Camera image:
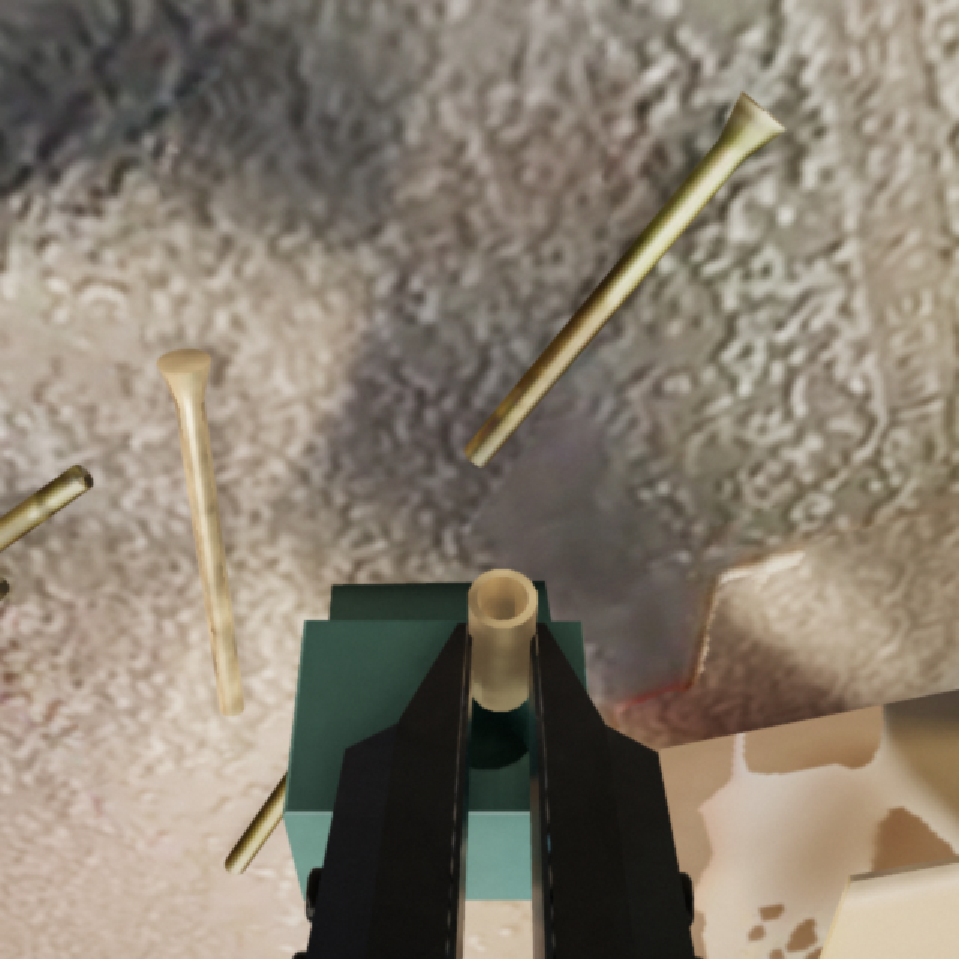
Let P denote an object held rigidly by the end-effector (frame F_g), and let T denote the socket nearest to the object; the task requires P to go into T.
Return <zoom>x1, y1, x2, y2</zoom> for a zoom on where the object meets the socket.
<zoom>330, 560, 620, 850</zoom>
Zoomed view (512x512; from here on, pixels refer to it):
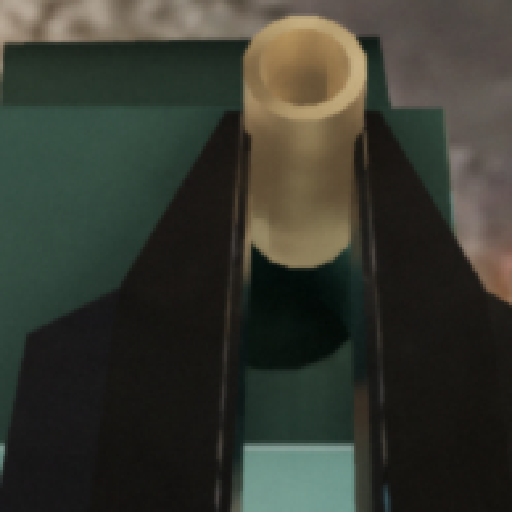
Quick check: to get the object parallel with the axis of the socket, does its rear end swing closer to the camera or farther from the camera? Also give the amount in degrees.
Farther, 3 degrees
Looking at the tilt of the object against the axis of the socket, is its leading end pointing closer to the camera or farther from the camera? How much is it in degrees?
Farther, 3 degrees
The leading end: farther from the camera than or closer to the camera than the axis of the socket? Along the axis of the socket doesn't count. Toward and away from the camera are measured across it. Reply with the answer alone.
Farther
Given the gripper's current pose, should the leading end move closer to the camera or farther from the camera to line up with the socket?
Closer
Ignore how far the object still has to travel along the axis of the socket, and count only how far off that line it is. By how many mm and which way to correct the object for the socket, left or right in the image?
1.6 mm left
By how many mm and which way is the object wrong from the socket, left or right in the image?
1.6 mm right
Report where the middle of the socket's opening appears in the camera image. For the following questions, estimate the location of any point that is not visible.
(275, 285)
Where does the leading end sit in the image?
(300, 218)
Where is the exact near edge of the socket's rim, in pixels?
(269, 371)
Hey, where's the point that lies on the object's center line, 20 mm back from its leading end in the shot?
(304, 72)
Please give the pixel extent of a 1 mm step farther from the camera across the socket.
12.0
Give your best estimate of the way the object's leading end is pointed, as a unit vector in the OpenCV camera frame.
[0.00, 0.63, 0.78]
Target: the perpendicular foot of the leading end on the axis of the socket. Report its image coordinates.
(276, 267)
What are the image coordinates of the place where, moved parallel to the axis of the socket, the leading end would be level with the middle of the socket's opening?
(299, 236)
